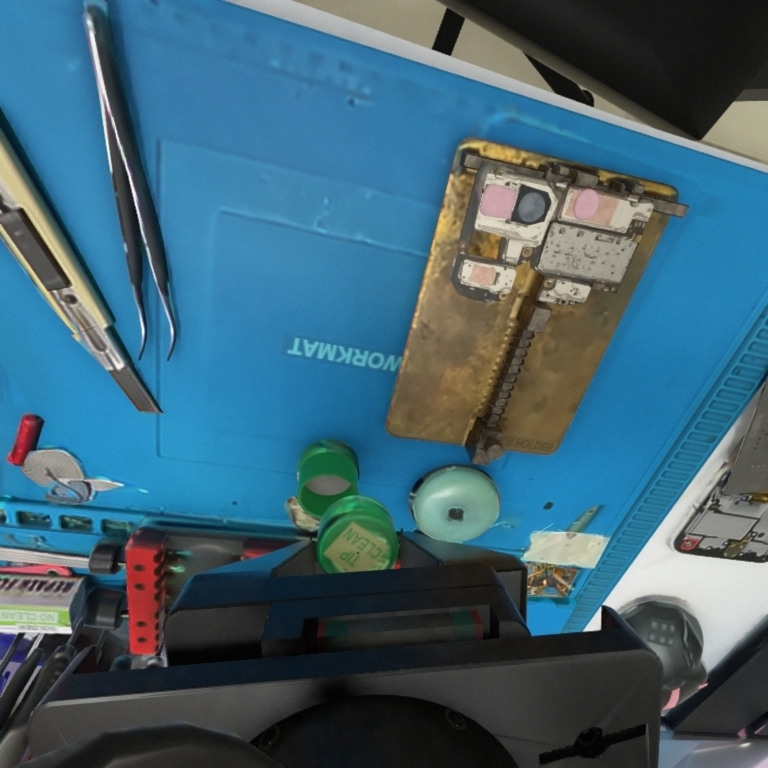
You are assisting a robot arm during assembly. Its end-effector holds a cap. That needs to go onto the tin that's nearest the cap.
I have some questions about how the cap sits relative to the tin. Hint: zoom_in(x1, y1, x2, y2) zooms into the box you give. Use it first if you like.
zoom_in(250, 390, 470, 610)
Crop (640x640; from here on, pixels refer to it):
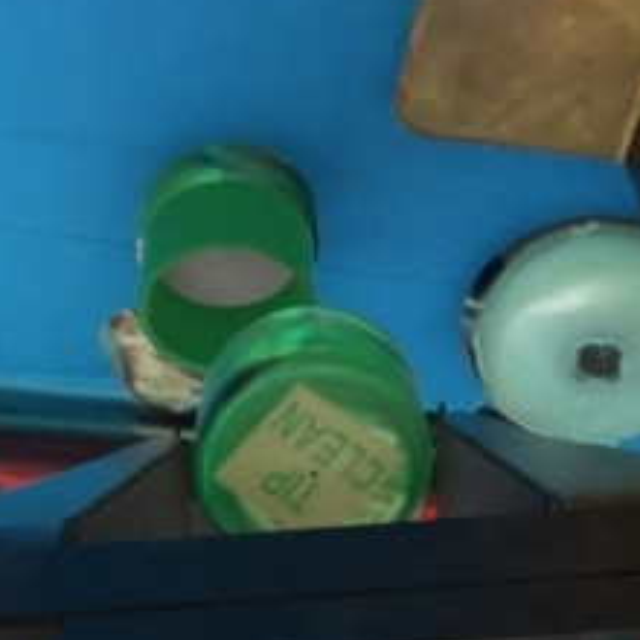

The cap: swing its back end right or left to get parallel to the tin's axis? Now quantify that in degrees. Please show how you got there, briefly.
Leading end at [310, 412]
10 mm back along its center line: [312, 447]
If it were straight, that would be at [313, 472]
The difference has a component of 1.2 px left
At about 7.85 px/mm, that's 1.2 / 7.85 = 0.2 mm
Its back end leans asin(0.2 / 10) = 1° that way, so its leading end points right
Answer: 1° right

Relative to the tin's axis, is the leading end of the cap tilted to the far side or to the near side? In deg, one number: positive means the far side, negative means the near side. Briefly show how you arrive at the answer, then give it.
Leading end at [310, 412]
10 mm back along its center line: [312, 447]
If it were straight, that would be at [313, 472]
The difference has a component of 20.6 px to the near side
At about 5.43 px/mm, that's 20.6 / 5.43 = 3.8 mm
Its back end leans asin(3.8 / 10) = 22° that way, so its leading end points to the far side
Answer: 22

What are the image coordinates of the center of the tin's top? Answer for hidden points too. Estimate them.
[227, 309]

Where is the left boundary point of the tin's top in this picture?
[135, 313]

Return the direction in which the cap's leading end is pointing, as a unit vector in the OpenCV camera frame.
[-0.08, -0.13, 0.99]

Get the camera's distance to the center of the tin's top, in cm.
20.8 cm

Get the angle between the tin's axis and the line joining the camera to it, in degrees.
43

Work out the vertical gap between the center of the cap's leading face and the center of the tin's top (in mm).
20.9

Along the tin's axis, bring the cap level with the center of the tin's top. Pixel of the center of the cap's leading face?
[304, 303]
